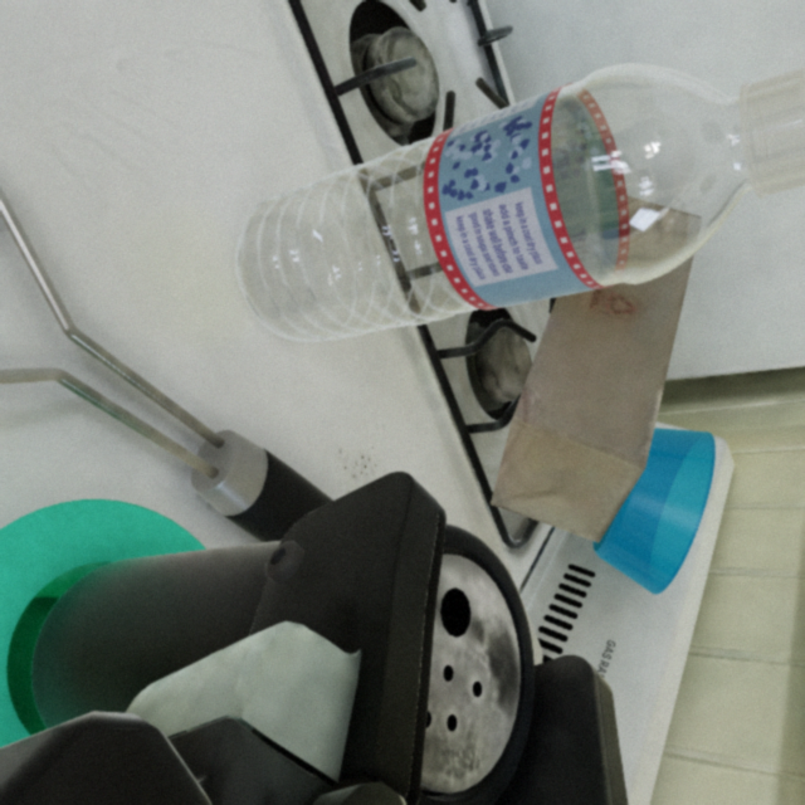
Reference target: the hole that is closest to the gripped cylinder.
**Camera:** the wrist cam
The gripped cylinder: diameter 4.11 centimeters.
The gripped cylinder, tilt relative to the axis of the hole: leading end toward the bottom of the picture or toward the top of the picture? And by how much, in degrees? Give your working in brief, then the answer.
Leading end at (128, 655)
50 mm back along its center line: (264, 660)
If it were straight, that would be at (266, 606)
The difference has a component of 49.9 px toward the bottom of the picture
At about 5.96 px/mm, that's 49.9 / 5.96 = 8.4 mm
Its rear end leans asin(8.4 / 50) = 10° that way, so its leading end points toward the top of the picture
Answer: Up, 10 degrees

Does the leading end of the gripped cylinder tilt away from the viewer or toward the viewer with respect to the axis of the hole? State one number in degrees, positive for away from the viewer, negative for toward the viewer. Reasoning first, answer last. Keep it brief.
Leading end at (128, 655)
50 mm back along its center line: (264, 660)
If it were straight, that would be at (266, 606)
The difference has a component of 14.8 px toward the viewer
At about 4.81 px/mm, that's 14.8 / 4.81 = 3.1 mm
Its rear end leans asin(3.1 / 50) = 4° that way, so its leading end points away from the viewer
Answer: 4

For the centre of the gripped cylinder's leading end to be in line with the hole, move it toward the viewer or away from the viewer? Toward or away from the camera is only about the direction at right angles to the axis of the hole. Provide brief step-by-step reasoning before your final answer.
Leading end at (128, 655), hole at (110, 656)
Gap along the axis ≈ 5.1 mm
Pushed straight in, it lands at (117, 659)
Its miss has a component of 6.5 px away from the viewer
Scale that way ≈ 4.53 px/mm
Offset = 6.5 / 4.53 = 1.4 mm
Answer: Toward
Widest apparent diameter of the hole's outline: 205 px
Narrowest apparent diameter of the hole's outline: 184 px
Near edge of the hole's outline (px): (9, 692)
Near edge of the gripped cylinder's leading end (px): (29, 690)
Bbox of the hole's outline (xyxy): [6, 561, 194, 763]
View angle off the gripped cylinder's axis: 26 degrees
